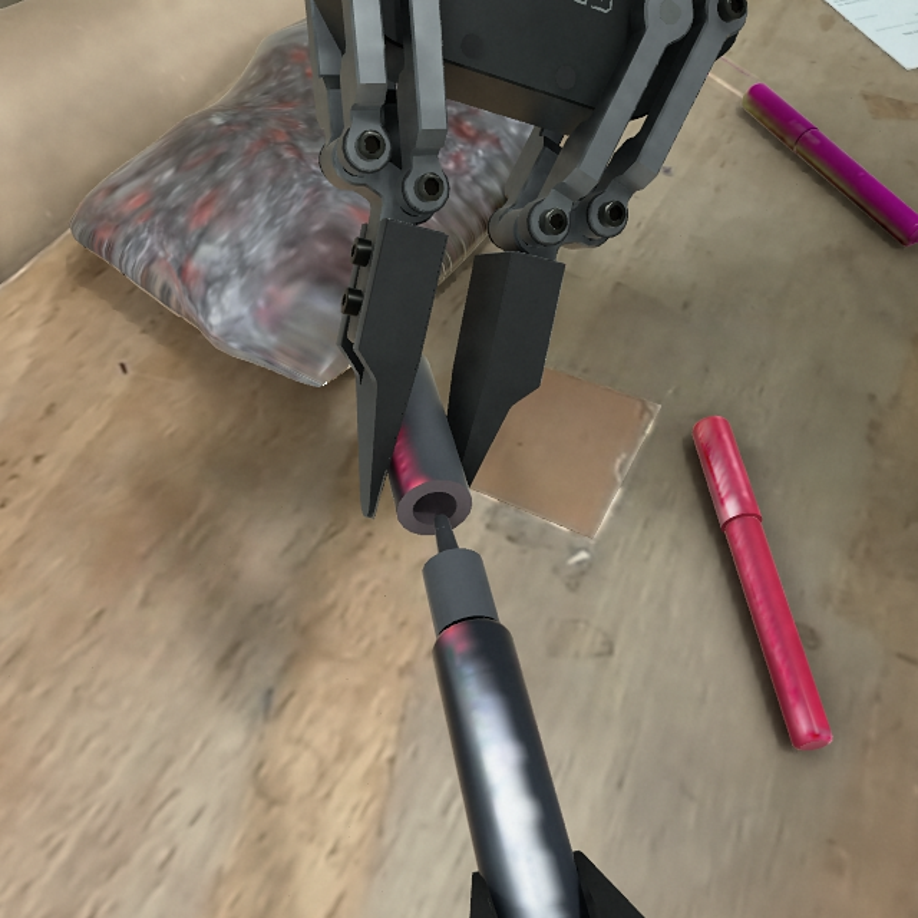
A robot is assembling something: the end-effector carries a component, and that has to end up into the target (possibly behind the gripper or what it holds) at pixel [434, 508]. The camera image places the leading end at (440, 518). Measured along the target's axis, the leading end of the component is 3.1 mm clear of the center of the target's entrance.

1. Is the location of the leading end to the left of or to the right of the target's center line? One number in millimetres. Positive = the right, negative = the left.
1
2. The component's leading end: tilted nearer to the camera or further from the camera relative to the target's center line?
nearer
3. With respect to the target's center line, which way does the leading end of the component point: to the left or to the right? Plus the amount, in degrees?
right, 1 degree
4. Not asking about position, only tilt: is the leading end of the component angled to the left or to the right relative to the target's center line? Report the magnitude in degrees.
right, 1 degree
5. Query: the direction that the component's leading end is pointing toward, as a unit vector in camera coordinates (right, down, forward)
[-0.20, -0.71, 0.67]
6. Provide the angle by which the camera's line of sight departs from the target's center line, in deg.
46 degrees
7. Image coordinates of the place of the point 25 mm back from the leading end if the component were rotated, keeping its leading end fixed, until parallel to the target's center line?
(467, 616)
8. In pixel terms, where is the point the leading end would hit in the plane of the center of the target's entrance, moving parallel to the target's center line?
(437, 507)
